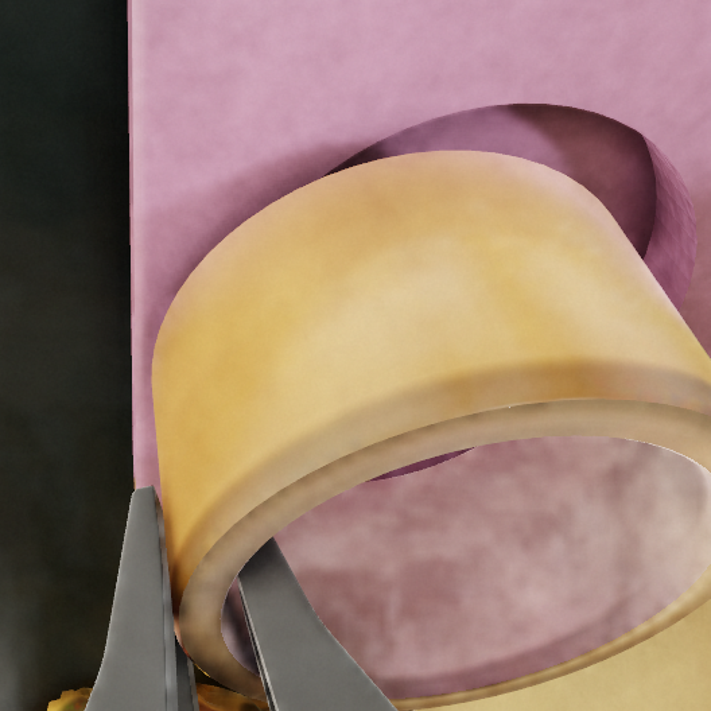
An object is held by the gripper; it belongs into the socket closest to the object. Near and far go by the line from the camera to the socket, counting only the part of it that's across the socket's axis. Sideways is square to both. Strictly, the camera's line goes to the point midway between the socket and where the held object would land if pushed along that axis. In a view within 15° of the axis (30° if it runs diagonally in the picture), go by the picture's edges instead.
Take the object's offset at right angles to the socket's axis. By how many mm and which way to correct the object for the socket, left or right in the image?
12.9 mm right
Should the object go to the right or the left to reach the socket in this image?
The right
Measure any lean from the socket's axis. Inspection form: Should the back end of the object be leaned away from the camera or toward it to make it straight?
The back end should be leaned 3.1° toward the camera.
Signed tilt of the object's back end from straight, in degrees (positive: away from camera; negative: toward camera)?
+3.1°
